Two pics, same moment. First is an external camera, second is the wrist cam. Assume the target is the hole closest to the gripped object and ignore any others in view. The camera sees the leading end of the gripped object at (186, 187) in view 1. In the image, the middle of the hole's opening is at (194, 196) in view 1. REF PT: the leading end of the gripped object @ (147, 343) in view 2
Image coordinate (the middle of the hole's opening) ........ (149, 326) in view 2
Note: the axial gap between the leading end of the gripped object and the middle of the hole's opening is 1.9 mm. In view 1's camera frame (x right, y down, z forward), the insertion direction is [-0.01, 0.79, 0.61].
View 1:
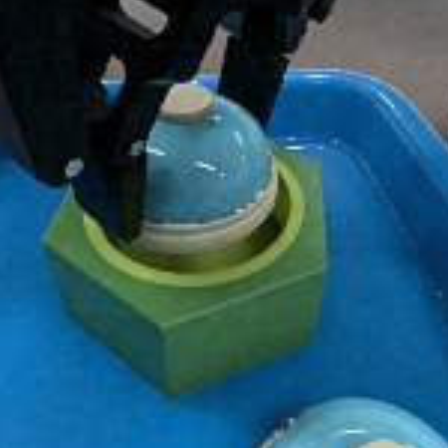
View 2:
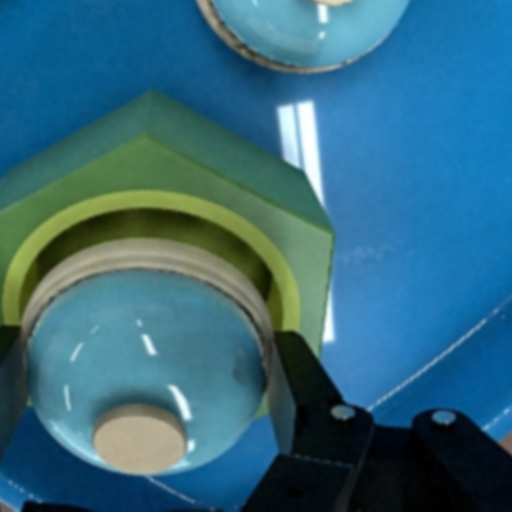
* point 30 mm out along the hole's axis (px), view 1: (192, 130)
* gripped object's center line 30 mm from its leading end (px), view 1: (183, 120)
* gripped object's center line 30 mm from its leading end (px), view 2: (141, 419)
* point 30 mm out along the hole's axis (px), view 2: (143, 401)
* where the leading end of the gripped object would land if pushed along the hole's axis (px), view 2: (148, 338)
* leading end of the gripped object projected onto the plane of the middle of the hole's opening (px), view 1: (186, 191)

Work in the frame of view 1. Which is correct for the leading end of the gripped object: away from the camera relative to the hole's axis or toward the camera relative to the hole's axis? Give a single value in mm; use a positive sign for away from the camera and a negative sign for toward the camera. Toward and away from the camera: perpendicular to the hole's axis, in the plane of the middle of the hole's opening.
3.4

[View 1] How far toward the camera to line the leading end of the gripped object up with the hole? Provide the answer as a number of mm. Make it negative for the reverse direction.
3.4

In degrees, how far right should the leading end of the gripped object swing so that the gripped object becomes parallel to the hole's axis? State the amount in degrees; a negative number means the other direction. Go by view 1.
0

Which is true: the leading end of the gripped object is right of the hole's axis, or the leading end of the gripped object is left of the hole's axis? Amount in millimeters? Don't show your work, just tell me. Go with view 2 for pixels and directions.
left, 0.2 mm
